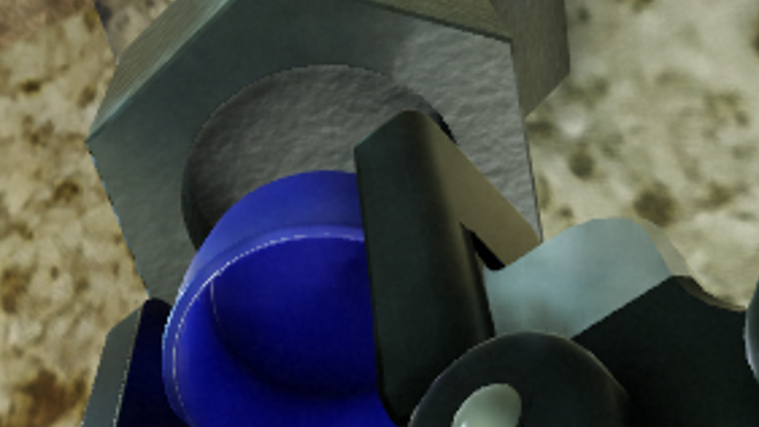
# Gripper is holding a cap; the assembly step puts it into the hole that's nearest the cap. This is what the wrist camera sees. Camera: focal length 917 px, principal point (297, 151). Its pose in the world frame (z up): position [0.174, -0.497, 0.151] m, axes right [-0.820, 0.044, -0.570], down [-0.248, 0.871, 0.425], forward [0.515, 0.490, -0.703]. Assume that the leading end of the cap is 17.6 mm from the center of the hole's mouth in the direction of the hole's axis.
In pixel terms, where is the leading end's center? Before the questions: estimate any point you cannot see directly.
(327, 285)
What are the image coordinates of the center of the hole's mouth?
(323, 199)
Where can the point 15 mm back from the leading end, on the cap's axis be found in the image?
(325, 373)
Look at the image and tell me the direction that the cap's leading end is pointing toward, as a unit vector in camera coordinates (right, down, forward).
[0.05, -0.40, 0.92]
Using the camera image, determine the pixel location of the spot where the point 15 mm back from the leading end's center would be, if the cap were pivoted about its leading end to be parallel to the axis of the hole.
(334, 382)
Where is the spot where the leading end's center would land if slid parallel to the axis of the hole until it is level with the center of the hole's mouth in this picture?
(321, 201)
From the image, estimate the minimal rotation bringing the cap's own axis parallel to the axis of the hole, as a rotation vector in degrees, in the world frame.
[-3, -3, -2]
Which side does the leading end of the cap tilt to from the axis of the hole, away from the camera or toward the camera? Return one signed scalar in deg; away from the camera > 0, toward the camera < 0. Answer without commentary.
4
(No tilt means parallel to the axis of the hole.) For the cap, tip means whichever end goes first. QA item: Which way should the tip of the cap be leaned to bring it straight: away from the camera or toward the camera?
The tip should be leaned 4° toward the camera.
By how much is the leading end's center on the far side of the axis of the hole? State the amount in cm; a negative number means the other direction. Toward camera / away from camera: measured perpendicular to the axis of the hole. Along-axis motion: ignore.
0.01
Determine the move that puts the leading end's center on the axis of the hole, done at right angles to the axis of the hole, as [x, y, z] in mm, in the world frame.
[-0.2, -0.1, -0.1]
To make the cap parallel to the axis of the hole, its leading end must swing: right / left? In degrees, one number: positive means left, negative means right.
3
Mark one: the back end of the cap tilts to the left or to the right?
left
